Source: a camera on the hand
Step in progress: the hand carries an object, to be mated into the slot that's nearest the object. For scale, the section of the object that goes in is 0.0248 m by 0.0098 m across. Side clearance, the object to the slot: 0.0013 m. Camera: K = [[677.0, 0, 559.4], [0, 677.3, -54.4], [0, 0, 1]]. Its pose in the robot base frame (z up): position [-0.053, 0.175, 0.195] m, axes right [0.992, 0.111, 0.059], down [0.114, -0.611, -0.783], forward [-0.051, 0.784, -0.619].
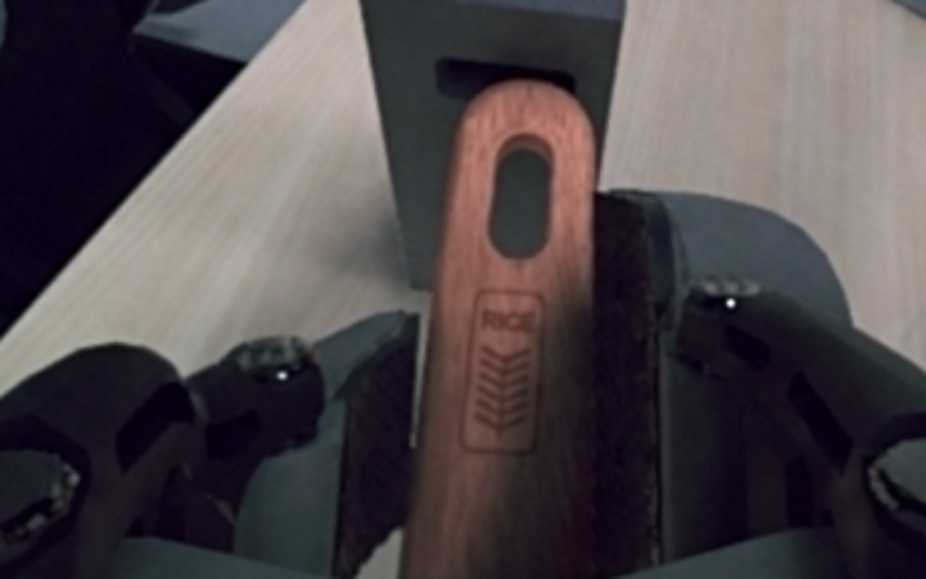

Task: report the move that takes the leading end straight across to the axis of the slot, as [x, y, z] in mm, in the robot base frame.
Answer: [-4.8, 0.0, -3.0]
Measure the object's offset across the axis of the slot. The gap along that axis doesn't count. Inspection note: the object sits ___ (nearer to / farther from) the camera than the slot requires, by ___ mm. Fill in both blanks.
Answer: Nearer to, 3.5 mm
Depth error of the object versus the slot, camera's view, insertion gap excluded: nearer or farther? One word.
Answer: nearer
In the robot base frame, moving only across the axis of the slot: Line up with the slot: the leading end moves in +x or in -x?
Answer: -x
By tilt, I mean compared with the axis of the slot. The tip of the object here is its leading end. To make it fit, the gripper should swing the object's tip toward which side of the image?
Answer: Right
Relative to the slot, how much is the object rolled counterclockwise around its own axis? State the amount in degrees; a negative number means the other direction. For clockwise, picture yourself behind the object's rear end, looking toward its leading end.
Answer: -2
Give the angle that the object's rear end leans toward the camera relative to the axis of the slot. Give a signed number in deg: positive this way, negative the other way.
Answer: -17
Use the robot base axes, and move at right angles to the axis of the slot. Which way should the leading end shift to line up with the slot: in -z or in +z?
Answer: -z
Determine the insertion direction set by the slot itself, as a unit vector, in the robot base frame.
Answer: [0.00, 1.00, 0.00]
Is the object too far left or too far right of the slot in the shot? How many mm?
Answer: Right, 4.5 mm
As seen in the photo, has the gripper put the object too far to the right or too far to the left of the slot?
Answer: It has put it too far to the right.
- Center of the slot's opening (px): [504, 85]
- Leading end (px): [528, 86]
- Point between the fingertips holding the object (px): [505, 362]
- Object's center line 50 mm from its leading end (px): [505, 409]
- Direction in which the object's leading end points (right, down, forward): [0.04, -0.83, 0.56]
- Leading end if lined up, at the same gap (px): [503, 93]
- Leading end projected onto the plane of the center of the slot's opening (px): [530, 78]
